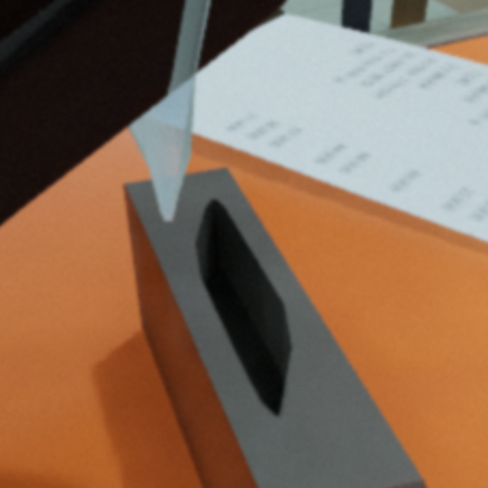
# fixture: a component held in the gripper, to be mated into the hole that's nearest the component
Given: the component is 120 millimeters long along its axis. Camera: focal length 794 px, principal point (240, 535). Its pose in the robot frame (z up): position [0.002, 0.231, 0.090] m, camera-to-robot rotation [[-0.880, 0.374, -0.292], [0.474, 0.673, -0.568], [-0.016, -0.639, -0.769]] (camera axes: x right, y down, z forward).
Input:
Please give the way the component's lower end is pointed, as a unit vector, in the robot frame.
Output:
[0.20, -0.07, -0.98]

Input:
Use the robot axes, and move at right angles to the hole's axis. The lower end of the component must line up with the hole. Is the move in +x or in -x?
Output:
-x

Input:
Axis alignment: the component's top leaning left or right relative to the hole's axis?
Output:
Right

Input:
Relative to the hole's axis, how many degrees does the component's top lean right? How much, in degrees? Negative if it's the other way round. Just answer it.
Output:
+12

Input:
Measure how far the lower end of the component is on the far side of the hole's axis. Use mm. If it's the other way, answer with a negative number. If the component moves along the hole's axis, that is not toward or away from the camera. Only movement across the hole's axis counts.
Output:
+1

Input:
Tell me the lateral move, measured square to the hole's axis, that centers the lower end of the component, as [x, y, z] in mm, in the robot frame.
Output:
[-9.9, 5.6, 0.0]

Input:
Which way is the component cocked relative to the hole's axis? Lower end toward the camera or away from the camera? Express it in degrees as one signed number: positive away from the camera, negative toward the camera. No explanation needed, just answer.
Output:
-1

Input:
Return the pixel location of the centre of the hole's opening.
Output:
(241, 291)

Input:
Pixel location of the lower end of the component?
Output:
(140, 121)

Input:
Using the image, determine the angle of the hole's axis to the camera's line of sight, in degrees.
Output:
57

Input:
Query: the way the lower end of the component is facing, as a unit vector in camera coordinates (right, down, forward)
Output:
[-0.20, 0.65, 0.73]

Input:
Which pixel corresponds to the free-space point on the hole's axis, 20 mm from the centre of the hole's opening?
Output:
(239, 141)

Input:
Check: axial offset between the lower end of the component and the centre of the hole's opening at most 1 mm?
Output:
No

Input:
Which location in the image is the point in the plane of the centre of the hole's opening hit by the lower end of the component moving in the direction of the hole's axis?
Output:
(158, 291)
